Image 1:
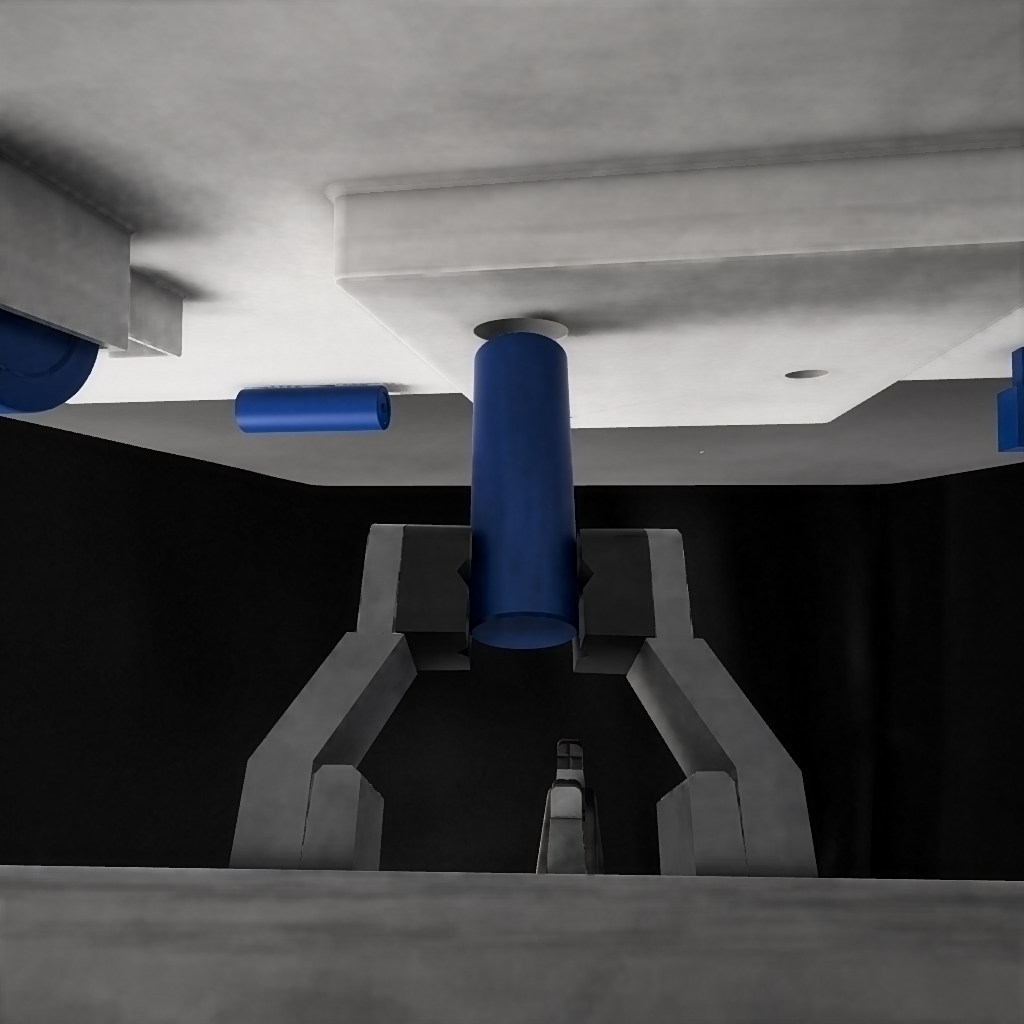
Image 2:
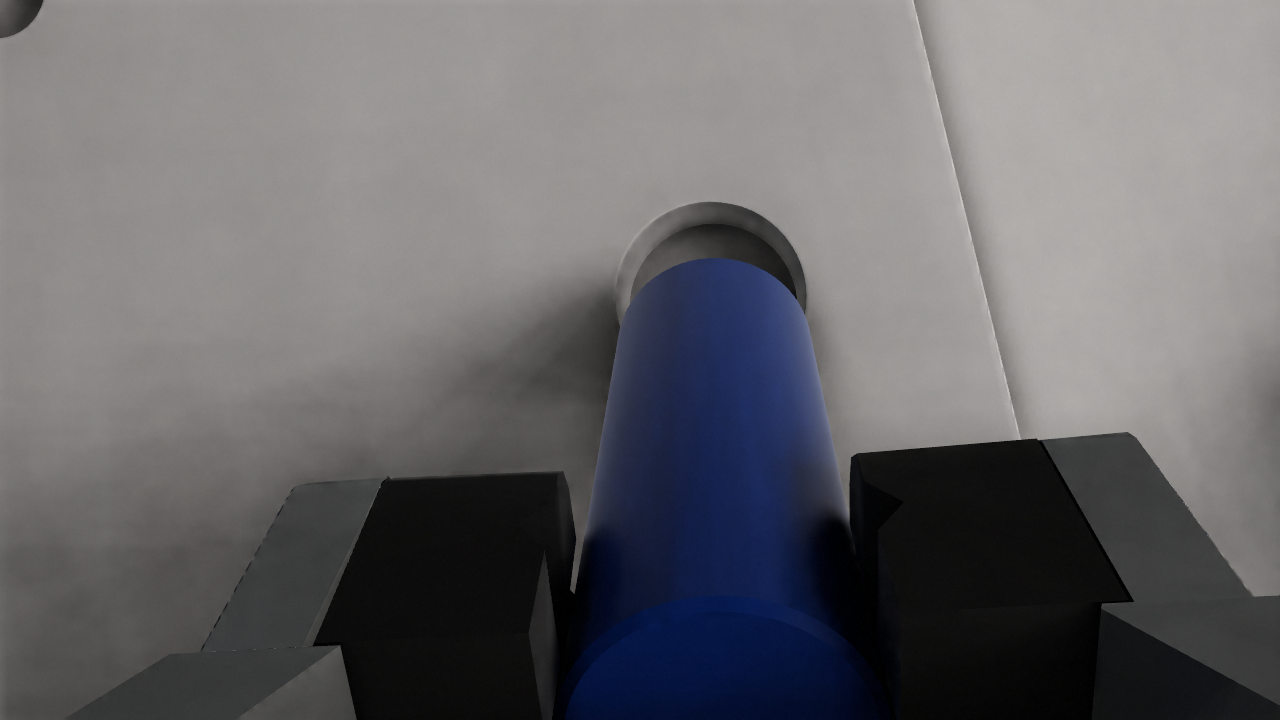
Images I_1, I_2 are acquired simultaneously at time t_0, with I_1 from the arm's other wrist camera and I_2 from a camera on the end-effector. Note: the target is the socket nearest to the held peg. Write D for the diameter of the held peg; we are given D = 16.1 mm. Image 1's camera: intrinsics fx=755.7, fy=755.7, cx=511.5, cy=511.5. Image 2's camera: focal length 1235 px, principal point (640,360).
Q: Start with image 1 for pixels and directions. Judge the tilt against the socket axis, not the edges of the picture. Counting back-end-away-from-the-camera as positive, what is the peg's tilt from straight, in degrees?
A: -25 degrees

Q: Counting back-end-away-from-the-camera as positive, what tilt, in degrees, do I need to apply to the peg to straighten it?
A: 25 degrees

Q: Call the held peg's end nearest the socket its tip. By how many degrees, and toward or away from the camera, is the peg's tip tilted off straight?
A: 25 degrees, away from the camera.

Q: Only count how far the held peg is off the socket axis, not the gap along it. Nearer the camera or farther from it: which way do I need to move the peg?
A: Farther from it.

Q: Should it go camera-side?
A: No.

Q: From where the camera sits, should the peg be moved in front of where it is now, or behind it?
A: behind
